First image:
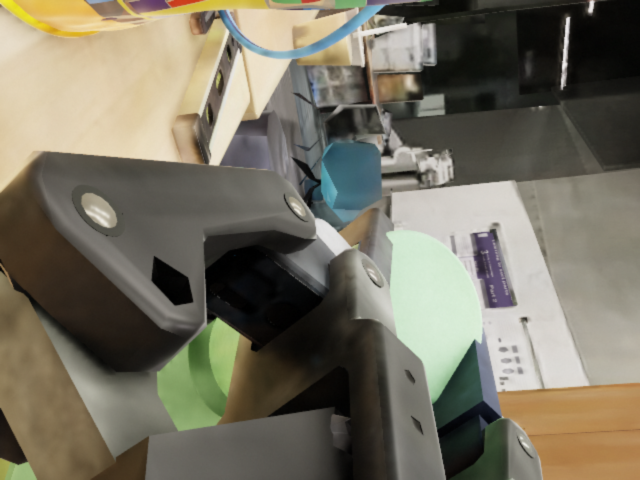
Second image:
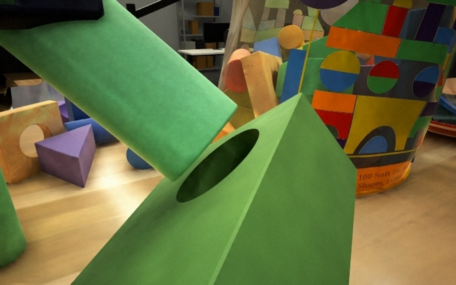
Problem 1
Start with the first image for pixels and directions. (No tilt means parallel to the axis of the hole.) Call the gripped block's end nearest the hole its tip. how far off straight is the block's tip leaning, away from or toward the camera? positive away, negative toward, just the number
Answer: +11°

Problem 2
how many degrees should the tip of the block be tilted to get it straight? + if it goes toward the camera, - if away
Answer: +11°

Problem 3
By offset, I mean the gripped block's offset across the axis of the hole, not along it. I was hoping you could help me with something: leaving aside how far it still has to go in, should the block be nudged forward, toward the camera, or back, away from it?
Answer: forward

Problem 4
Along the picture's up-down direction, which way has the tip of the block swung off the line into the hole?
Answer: Downward
